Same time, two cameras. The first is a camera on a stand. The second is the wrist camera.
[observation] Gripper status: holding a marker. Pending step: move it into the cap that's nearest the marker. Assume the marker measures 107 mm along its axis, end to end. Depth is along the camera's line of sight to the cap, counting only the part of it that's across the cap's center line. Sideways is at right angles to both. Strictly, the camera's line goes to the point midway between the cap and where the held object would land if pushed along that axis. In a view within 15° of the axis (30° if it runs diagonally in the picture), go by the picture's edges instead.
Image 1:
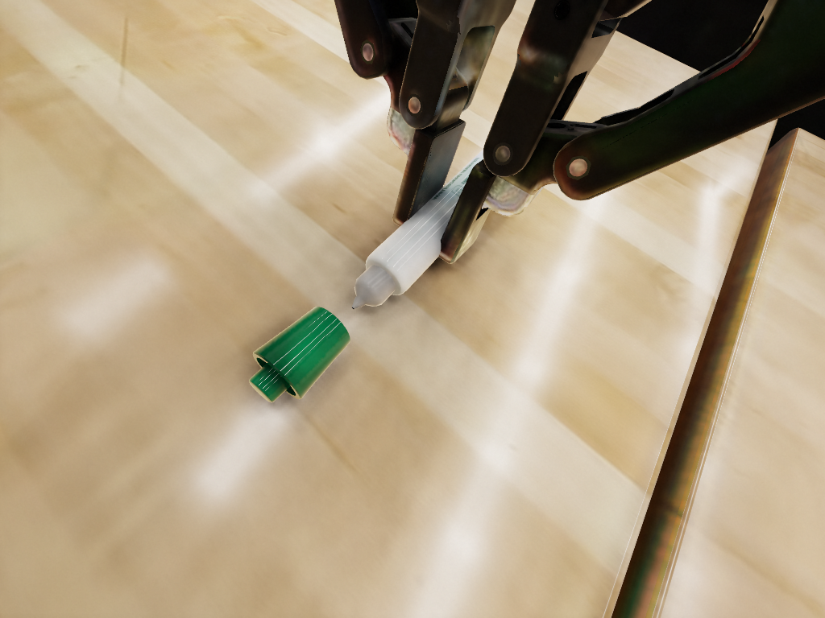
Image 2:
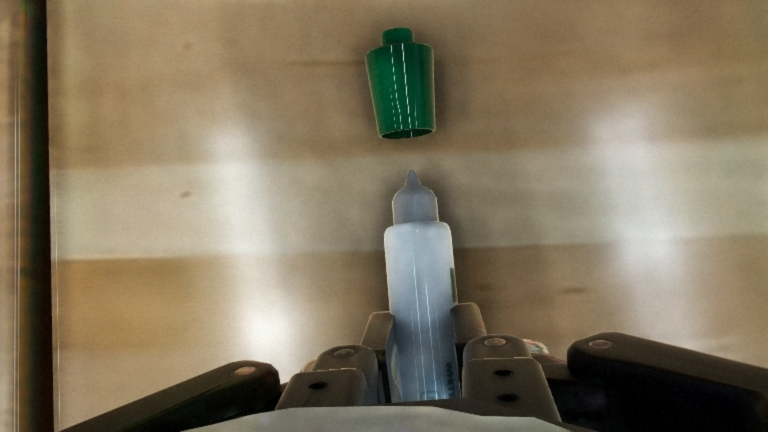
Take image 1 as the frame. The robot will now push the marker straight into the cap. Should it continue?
No. Swing the marker's rear end 6° away from the camera, pivoting on its leading end. Shift the marker 1.7 mm towards the camera. Then push it straight in.
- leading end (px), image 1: (352, 308)
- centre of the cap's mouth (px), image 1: (332, 325)
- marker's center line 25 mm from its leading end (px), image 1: (400, 260)
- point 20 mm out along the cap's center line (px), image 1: (374, 286)
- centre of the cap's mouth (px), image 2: (407, 133)
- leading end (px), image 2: (411, 170)
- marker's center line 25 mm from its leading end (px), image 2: (419, 263)
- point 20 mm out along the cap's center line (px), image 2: (414, 208)
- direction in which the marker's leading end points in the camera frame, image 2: [-0.08, -0.98, 0.16]
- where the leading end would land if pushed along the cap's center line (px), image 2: (408, 134)
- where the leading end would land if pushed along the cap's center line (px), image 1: (332, 327)

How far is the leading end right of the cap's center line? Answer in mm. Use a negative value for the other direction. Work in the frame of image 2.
0.2
